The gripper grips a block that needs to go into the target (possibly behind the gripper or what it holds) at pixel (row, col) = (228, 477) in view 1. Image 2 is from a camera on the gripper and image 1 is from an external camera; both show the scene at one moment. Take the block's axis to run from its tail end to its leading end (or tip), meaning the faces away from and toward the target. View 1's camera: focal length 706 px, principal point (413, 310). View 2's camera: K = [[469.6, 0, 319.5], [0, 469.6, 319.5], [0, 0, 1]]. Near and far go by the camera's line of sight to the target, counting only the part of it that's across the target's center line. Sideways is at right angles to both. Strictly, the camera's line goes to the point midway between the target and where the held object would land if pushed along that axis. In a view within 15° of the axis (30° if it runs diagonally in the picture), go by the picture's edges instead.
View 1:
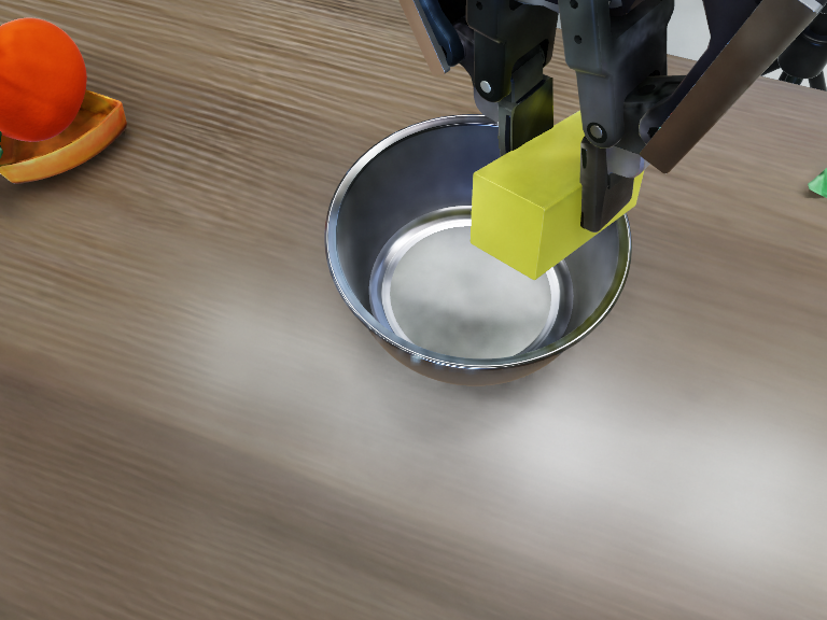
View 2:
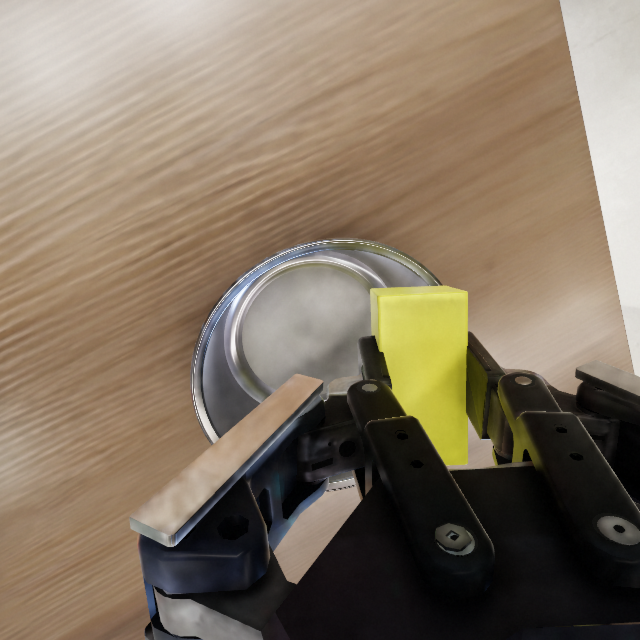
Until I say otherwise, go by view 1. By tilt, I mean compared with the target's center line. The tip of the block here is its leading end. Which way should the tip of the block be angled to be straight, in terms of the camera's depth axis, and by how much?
Away from the camera, 17.0°

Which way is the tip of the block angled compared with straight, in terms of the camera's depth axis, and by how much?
Toward the camera, 17.0°

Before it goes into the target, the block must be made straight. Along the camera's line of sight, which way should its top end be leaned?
Toward the camera

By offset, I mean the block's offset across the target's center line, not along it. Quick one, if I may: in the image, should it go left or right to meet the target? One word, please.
left

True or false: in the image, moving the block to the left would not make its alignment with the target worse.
True

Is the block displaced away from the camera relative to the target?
No

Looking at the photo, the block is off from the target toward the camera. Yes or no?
Yes

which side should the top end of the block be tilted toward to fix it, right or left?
right
